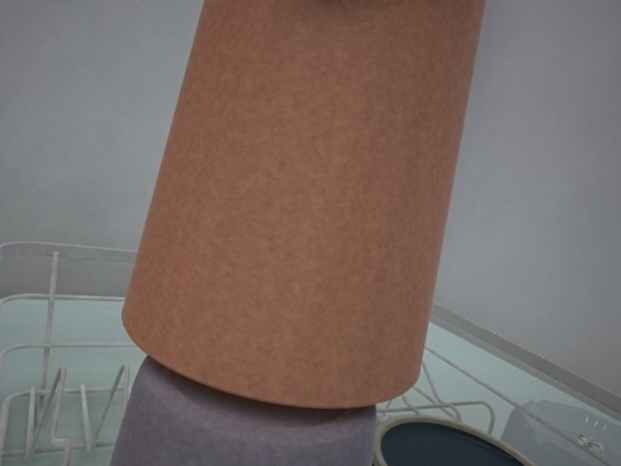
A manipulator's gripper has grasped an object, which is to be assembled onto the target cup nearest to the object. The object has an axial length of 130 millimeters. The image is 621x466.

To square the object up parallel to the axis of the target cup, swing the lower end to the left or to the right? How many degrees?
0°
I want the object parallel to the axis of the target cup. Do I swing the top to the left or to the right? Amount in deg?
0°
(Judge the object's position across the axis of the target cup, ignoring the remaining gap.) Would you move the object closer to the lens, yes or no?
Yes
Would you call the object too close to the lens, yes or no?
No
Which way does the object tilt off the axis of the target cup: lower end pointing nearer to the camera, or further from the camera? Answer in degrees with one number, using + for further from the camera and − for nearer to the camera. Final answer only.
1
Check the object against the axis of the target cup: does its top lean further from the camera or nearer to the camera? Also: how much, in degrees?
Nearer, 1°
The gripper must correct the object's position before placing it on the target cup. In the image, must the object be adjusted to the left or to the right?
To the left
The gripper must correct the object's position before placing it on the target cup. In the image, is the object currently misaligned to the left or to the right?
To the right
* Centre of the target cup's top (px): (263, 371)
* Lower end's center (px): (275, 328)
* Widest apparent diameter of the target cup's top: 236 px
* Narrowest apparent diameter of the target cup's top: 107 px
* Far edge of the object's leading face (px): (283, 288)
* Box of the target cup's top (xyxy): [142, 326, 375, 441]
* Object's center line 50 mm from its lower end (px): (311, 163)
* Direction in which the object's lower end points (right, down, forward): [-0.22, 0.96, 0.15]
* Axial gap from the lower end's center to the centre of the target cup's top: 4.3 mm
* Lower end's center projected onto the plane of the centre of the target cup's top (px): (272, 341)
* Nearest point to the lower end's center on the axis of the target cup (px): (266, 356)
